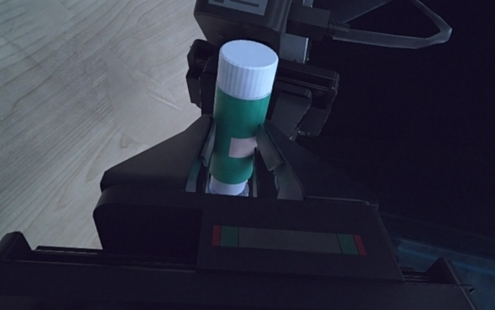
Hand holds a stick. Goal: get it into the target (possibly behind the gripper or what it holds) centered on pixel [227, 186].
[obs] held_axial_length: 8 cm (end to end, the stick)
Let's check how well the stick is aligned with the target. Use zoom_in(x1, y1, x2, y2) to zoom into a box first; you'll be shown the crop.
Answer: zoom_in(130, 70, 280, 220)
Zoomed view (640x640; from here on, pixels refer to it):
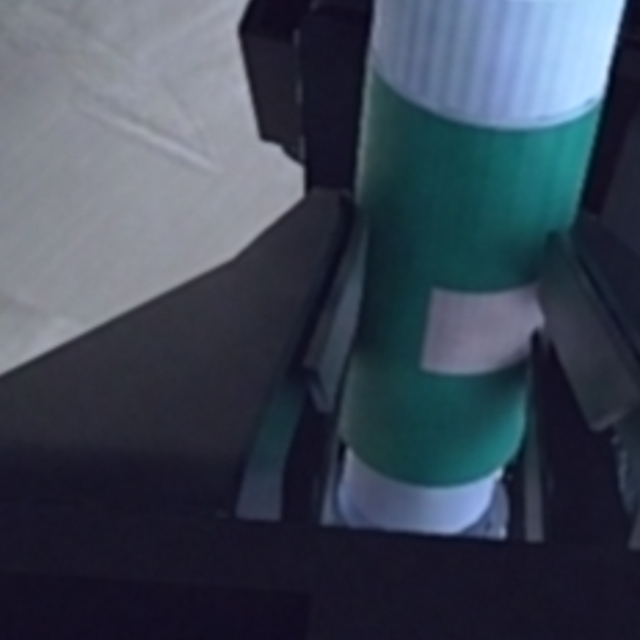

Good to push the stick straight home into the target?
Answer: Not yet. Move the stick 1.8 mm closer to the camera. Then guide it straight in.

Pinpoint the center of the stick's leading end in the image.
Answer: (419, 478)

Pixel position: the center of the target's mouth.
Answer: (417, 497)

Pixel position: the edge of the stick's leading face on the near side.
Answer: (409, 536)

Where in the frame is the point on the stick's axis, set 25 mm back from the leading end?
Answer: (441, 347)

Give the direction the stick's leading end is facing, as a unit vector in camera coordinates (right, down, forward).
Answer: [-0.15, 0.71, 0.69]

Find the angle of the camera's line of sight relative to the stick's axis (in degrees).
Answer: 40

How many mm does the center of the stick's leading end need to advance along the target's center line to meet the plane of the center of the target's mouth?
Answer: 1.8 mm

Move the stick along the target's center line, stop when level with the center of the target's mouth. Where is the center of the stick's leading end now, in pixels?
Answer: (418, 487)

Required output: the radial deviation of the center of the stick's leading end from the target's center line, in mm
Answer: 1.8

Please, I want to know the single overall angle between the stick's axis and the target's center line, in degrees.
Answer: 0
